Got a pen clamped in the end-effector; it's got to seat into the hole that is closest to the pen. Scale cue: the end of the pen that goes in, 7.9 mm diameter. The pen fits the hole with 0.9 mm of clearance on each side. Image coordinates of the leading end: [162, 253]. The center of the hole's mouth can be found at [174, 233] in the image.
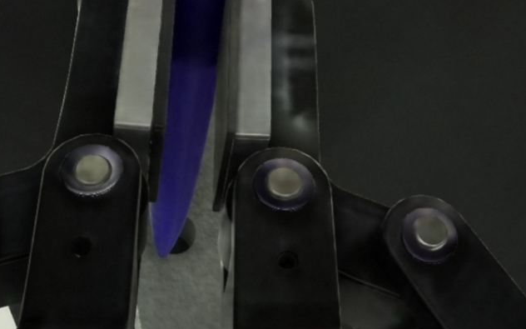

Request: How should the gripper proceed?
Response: Swing the pen's back end 14° to the near side, pivoting on its leading end. Move the pen 2 mm right and 6 mm to the far side. Then push it straight in.
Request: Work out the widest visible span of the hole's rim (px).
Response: 43 px
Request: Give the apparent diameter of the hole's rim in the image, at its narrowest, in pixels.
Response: 41 px
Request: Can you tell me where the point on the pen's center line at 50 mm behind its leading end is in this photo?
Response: [183, 112]
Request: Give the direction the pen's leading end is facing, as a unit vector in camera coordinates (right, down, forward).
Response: [-0.18, 0.67, 0.72]
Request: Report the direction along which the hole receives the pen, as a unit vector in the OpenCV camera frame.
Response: [-0.17, 0.47, 0.87]
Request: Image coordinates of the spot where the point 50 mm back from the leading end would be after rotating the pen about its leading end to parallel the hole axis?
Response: [174, 171]
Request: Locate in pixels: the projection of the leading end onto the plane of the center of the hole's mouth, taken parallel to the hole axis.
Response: [162, 256]
